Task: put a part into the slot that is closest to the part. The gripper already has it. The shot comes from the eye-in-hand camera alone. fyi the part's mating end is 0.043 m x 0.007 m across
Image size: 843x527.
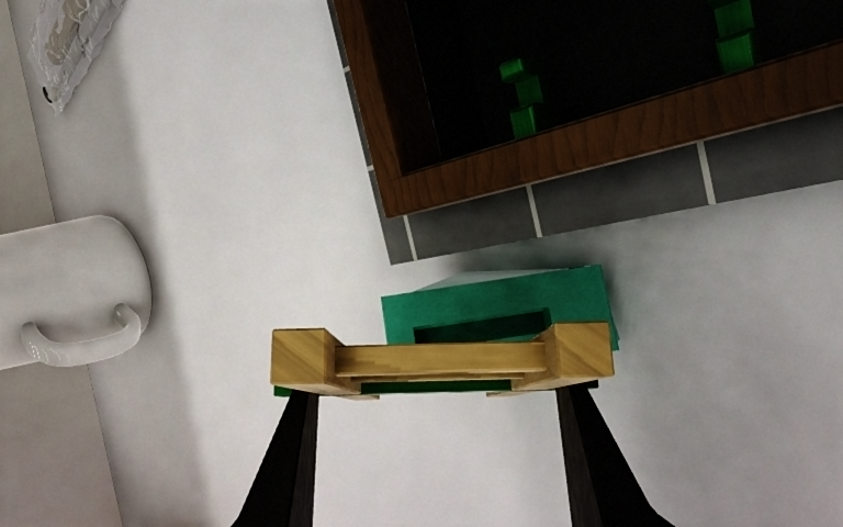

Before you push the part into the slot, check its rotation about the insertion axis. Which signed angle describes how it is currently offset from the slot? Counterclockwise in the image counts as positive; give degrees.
-7°
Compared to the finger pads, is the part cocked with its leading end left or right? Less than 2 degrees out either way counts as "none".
none
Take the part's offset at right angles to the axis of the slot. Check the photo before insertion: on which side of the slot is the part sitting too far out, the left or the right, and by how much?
The left, 16.2 mm
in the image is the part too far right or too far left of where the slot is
too far left
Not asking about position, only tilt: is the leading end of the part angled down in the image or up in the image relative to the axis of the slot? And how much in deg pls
Down, 3 degrees
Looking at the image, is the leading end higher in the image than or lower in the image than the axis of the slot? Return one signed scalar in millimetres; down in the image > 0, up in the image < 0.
17.4
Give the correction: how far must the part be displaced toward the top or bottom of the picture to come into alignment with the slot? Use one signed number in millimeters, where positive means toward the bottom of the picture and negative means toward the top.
-17.4 mm
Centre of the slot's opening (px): [483, 329]
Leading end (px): [432, 385]
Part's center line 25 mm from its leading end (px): [433, 380]
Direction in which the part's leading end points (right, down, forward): [0.01, 0.25, 0.97]
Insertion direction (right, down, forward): [0.01, 0.20, 0.98]
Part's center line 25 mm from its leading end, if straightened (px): [433, 385]
